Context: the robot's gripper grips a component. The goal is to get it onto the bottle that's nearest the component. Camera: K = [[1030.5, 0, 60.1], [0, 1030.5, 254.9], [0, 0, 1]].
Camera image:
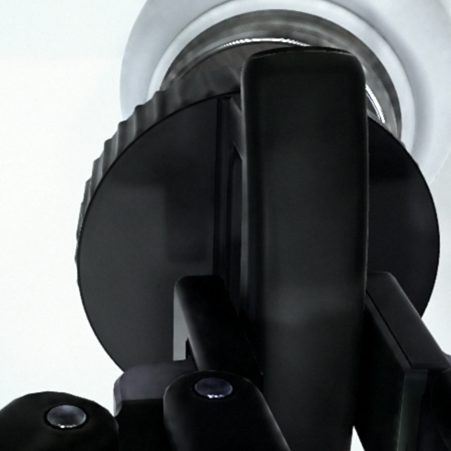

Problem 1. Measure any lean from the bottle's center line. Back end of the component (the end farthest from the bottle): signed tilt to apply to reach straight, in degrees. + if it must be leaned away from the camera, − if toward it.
10°

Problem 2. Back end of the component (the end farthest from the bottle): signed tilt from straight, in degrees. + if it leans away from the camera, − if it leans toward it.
-10°

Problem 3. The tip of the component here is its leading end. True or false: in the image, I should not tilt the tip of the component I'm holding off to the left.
True
